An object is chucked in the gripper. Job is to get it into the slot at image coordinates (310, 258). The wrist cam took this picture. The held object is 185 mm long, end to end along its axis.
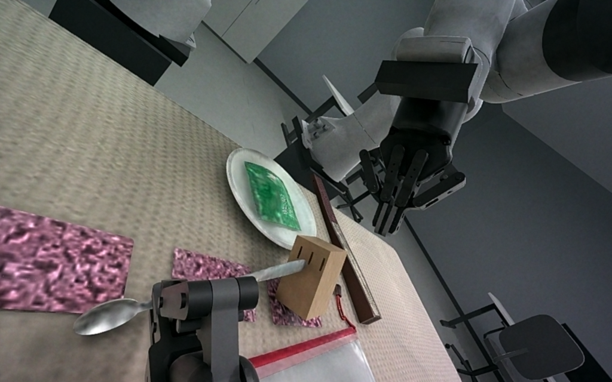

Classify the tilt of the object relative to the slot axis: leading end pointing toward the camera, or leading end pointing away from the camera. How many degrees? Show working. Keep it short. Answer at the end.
If it were straight, the object would be seen about 33° from end-on
It's seen about 41° from end-on
Its tail end leans 41 - 33 = 8° away from the camera, so its leading end points toward the camera
=> 8° toward
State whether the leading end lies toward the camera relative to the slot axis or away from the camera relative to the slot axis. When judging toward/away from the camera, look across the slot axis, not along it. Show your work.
Leading end at (306, 264), slot at (310, 258)
Gap along the axis ≈ 4.2 mm
Pushed straight in, it lands at (308, 264)
Its miss has a component of 2.7 px away from the camera
Scale that way ≈ 0.81 px/mm
Offset = 2.7 / 0.81 = 3.3 mm
=> Away
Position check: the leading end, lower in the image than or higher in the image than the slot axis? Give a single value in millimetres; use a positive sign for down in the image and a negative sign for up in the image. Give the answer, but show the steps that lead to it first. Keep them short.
Leading end at (306, 264), slot at (310, 258)
Gap along the axis ≈ 4.2 mm
Pushed straight in, it lands at (308, 264)
Its miss has a component of 5.6 px down in the image
Scale that way ≈ 0.98 px/mm
Offset = 5.6 / 0.98 = 5.7 mm
=> 5.7
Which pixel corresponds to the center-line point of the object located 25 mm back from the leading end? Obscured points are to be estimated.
(289, 268)
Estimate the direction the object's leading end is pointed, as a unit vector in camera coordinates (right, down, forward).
[0.64, 0.05, 0.77]
